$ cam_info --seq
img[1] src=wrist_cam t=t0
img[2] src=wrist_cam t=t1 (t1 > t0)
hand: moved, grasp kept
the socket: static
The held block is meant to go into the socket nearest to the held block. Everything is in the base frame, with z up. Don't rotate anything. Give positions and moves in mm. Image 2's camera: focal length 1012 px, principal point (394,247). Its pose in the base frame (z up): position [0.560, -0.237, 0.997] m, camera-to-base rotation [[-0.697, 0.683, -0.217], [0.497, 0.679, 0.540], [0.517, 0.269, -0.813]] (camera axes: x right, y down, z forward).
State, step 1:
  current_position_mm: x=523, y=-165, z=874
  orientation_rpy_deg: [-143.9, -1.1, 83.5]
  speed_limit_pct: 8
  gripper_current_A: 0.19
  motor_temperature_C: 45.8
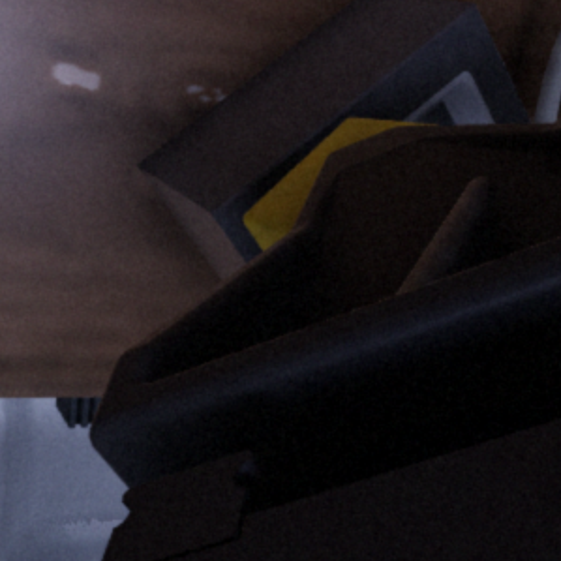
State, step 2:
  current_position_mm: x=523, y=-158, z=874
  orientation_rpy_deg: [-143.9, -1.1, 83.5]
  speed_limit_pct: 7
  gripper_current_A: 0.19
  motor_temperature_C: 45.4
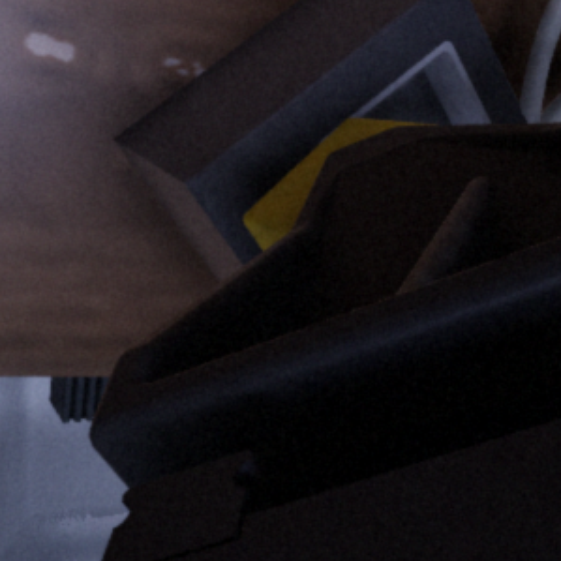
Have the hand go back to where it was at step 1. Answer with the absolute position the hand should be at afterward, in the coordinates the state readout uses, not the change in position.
x=523, y=-165, z=874

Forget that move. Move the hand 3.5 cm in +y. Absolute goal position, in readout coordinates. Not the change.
x=523, y=-123, z=874

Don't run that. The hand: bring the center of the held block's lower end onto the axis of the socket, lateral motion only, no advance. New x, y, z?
x=502, y=-152, z=874
